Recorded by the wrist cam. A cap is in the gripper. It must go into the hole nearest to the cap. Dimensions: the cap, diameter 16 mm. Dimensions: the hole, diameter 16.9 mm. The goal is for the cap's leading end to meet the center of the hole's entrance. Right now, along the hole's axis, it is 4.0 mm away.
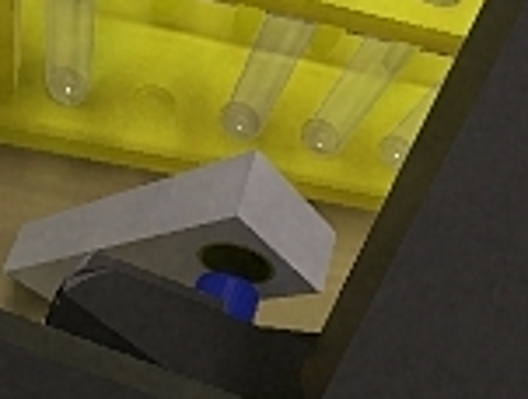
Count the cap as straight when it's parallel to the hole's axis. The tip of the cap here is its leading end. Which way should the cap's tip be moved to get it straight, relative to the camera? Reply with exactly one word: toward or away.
away
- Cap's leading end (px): [228, 286]
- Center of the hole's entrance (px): [235, 264]
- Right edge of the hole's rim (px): [270, 274]
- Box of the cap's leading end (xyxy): [196, 271, 261, 300]
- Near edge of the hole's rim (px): [240, 247]
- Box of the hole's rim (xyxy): [201, 244, 271, 282]
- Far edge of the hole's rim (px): [231, 279]
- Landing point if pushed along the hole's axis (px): [232, 272]
